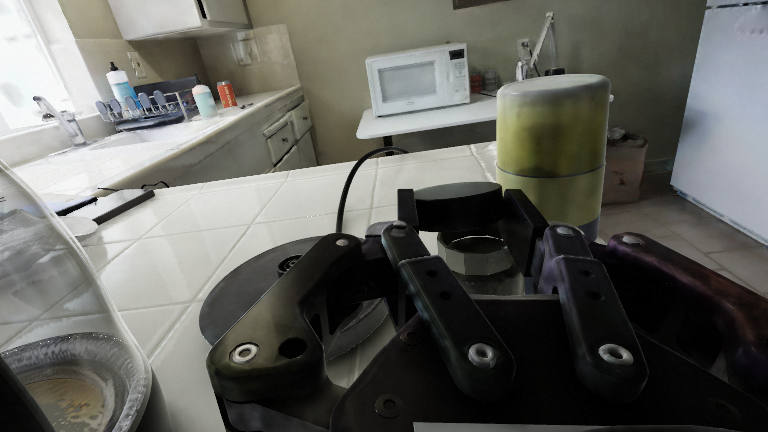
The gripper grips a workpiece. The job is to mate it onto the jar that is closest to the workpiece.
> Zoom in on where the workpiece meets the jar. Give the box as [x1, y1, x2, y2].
[370, 130, 580, 340]
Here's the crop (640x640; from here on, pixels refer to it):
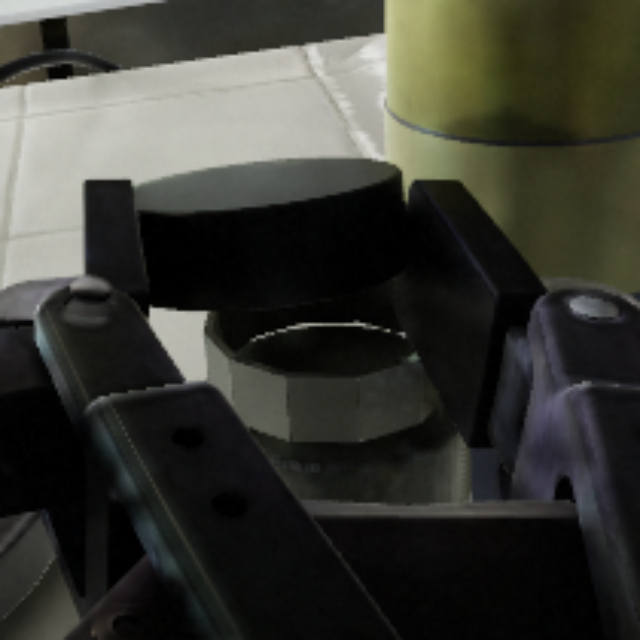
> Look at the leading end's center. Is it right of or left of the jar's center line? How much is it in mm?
Left, 9.8 mm
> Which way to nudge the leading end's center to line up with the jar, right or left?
Right
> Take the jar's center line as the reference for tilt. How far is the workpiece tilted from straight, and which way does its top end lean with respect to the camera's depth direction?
12.8 degrees, top end away from the camera
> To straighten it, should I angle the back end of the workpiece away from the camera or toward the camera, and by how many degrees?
Toward the camera, 12.8 degrees
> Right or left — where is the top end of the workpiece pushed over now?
It is pushed over to the left.
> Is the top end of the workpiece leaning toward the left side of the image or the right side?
Left side
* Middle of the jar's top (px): (326,314)
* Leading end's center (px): (259,273)
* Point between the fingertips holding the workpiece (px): (260,238)
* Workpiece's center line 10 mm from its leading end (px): (252,210)
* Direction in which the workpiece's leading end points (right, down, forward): [0.14, 0.97, 0.21]
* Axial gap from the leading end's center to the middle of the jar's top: 9.3 mm
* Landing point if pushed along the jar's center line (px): (263,326)
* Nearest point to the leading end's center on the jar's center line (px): (323,261)
